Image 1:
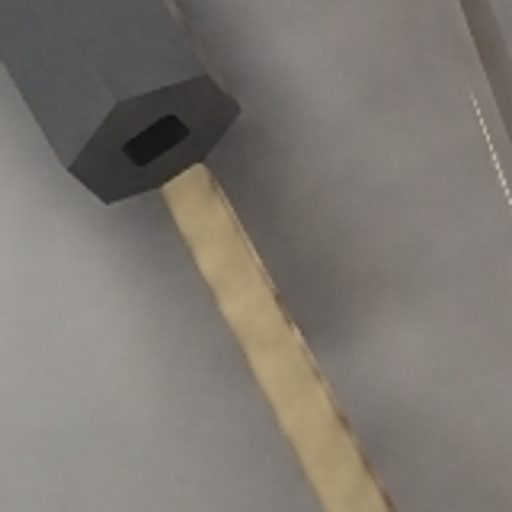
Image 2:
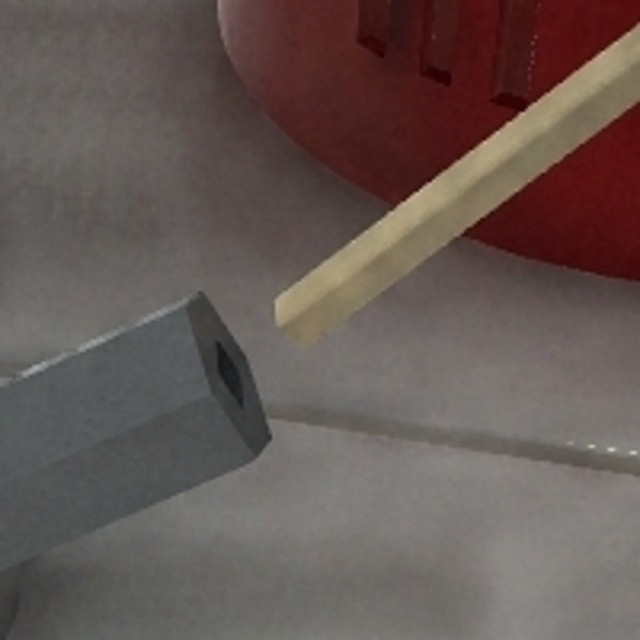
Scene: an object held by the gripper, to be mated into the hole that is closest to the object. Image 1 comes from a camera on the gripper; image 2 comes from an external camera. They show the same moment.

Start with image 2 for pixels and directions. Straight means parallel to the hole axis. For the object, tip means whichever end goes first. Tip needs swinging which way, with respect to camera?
Toward the camera.
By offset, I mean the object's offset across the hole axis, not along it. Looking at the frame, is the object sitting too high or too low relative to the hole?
Too high
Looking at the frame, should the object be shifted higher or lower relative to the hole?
Lower
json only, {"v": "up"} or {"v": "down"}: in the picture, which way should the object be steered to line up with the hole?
{"v": "down"}
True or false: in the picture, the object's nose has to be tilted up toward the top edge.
True
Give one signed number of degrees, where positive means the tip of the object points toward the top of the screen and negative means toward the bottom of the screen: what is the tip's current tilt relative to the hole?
-12
